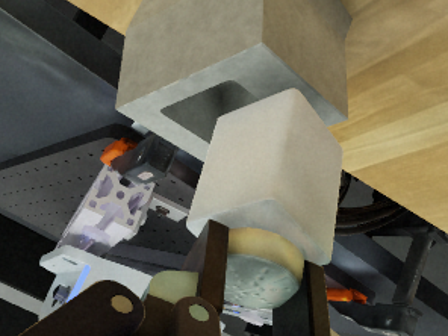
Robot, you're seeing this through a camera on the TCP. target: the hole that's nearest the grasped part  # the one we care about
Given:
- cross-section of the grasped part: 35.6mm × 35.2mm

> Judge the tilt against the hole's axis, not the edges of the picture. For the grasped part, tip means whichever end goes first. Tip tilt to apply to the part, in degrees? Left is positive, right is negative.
+9°
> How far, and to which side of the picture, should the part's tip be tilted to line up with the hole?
9° to the left
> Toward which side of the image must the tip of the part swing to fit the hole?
Left
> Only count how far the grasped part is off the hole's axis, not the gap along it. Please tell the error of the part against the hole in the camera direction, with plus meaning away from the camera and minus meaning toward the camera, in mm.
-14.7 mm
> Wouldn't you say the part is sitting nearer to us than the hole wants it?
Yes
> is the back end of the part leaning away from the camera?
no
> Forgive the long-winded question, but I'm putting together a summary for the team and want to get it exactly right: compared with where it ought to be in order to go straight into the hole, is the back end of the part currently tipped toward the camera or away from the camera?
Toward
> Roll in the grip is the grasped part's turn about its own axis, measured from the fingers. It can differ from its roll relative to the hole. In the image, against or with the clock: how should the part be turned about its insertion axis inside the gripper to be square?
against the clock
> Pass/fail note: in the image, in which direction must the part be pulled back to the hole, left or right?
Left
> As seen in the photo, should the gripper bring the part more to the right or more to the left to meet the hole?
It should bring it more to the left.
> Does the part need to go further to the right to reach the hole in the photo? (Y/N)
N
